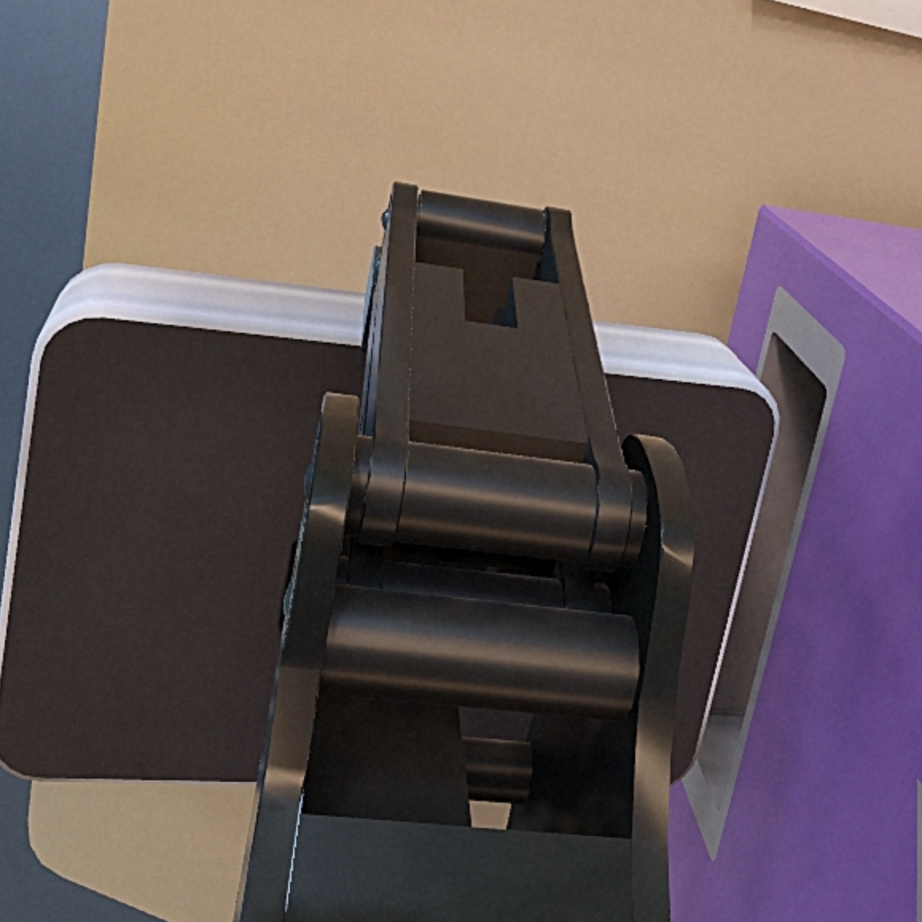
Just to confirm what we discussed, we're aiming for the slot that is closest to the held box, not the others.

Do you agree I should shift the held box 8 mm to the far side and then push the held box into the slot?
No. Swing the held box's rear end 2° to the far side, pivoting on its leading end. Then make that move, and slide it straight in.

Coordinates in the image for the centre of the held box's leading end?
(718, 564)

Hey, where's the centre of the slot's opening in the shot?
(746, 566)

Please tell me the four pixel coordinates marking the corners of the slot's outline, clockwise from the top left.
(772, 329), (828, 389), (719, 815), (678, 713)

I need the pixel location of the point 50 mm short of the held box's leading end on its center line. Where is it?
(349, 537)

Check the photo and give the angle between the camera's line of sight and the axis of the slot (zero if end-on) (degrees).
68°

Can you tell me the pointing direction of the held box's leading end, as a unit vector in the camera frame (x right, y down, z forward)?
[0.95, 0.15, 0.26]

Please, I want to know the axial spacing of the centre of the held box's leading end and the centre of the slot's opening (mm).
7 mm

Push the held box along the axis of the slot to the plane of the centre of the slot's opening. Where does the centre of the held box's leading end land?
(768, 568)

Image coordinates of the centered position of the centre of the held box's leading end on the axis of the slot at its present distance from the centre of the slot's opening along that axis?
(698, 562)
